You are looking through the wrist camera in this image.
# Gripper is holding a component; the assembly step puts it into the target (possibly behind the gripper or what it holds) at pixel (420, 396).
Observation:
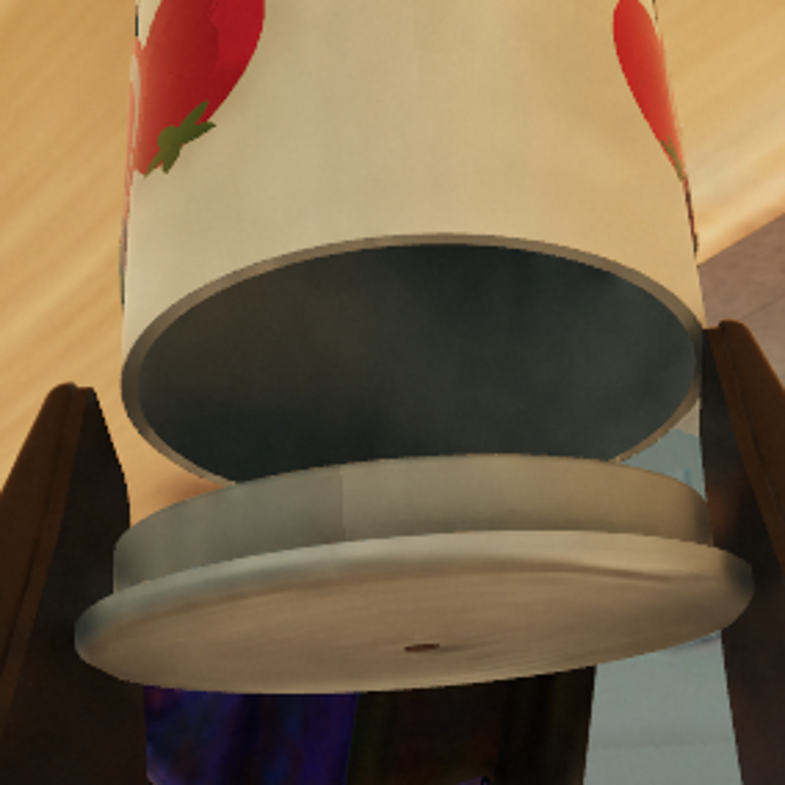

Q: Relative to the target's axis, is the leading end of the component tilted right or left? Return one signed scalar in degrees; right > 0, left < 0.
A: -1
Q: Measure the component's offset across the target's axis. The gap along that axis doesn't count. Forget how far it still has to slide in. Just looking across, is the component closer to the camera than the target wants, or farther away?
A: closer
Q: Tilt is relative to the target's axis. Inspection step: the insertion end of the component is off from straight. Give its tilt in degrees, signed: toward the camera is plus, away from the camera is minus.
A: 8°
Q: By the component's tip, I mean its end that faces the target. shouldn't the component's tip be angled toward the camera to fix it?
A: no
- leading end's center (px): (415, 540)
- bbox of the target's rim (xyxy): [137, 242, 694, 506]
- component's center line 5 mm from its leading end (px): (420, 610)
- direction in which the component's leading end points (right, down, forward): [-0.09, -0.94, 0.33]
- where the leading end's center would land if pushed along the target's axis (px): (407, 383)
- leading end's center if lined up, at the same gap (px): (429, 550)
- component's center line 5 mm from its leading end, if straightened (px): (419, 607)
